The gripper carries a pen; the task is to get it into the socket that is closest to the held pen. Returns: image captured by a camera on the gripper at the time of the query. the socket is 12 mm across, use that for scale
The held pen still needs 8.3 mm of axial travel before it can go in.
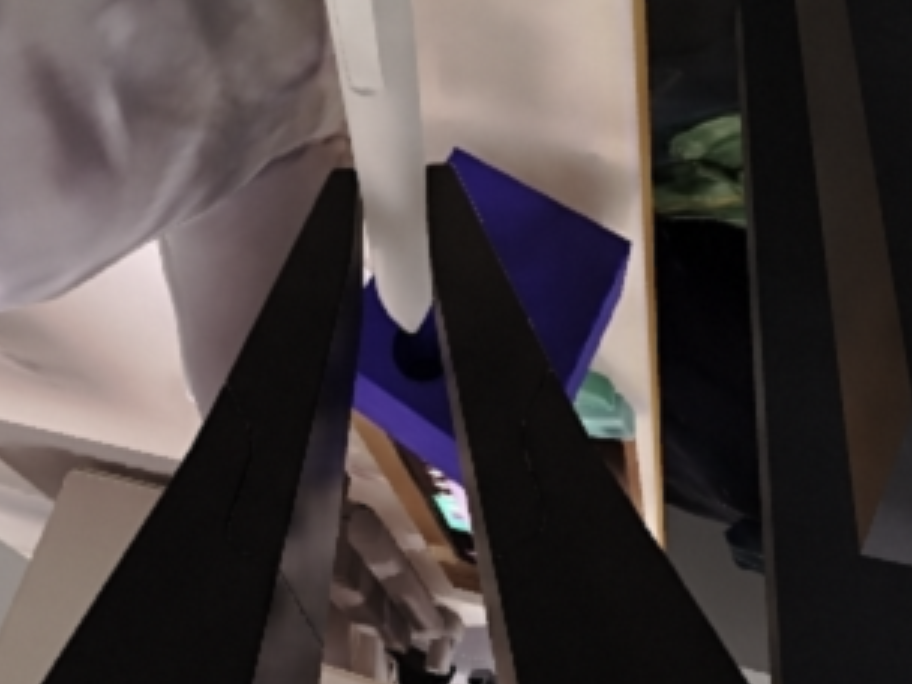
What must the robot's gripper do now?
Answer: Shift the pen 1.5 mm to the right. Then push it straight in.
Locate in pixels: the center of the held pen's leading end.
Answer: [412, 331]
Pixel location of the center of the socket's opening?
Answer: [422, 348]
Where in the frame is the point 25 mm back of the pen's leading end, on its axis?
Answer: [405, 275]
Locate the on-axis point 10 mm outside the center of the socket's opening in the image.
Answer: [419, 327]
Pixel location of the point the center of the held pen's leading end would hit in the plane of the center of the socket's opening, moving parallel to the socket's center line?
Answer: [414, 349]
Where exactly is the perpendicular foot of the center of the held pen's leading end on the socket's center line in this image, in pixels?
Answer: [420, 330]
